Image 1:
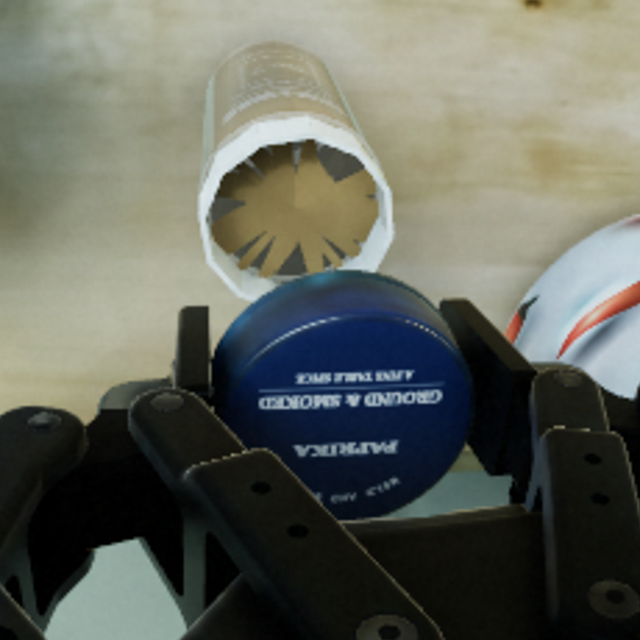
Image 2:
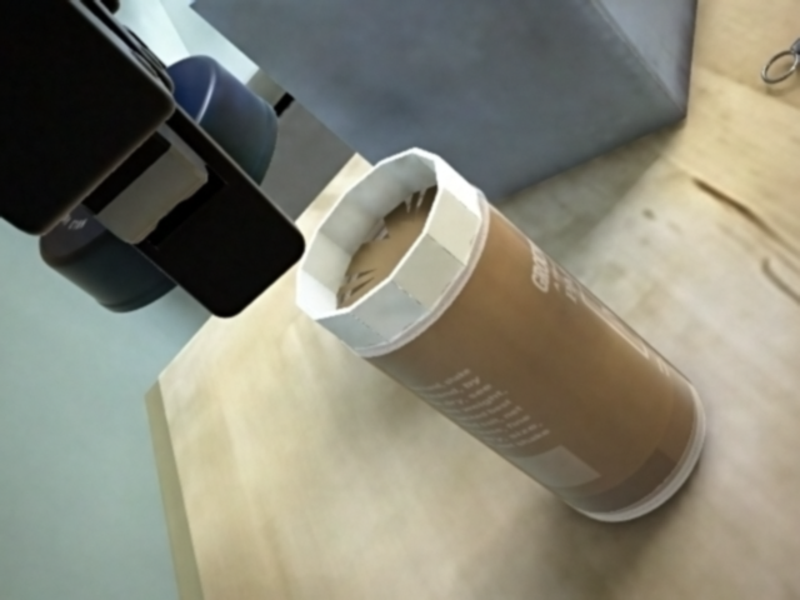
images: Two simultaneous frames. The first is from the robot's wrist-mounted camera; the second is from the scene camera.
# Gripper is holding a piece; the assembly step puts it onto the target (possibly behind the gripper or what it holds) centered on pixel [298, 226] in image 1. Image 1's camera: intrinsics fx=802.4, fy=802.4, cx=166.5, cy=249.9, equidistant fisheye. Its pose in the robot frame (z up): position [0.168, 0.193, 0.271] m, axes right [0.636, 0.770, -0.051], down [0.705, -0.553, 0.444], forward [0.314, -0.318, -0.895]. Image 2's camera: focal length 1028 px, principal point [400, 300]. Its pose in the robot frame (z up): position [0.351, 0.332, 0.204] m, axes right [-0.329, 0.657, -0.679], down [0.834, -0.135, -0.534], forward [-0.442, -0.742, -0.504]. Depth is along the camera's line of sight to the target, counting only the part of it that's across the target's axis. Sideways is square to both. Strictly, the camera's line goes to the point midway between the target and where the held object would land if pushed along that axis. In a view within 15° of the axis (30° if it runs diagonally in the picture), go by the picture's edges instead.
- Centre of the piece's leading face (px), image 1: [334, 384]
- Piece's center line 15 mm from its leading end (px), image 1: [347, 428]
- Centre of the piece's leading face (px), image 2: [186, 204]
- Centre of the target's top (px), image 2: [365, 231]
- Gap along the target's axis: 36.4 mm
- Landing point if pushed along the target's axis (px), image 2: [317, 301]
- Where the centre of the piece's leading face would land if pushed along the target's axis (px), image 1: [314, 295]
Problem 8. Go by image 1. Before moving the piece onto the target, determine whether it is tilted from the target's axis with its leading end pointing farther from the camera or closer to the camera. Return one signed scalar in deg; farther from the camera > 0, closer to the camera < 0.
1
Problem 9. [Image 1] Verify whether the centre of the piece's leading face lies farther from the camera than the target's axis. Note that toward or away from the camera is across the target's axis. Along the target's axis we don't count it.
Yes
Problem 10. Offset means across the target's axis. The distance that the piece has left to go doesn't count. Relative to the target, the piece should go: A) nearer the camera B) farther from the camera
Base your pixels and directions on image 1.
A
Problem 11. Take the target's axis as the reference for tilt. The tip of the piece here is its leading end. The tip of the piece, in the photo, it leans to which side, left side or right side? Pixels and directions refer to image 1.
left
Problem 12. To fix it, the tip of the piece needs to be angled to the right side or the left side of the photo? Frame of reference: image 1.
It needs to be angled to the right side.
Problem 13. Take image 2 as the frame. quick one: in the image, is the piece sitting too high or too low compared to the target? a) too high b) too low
b
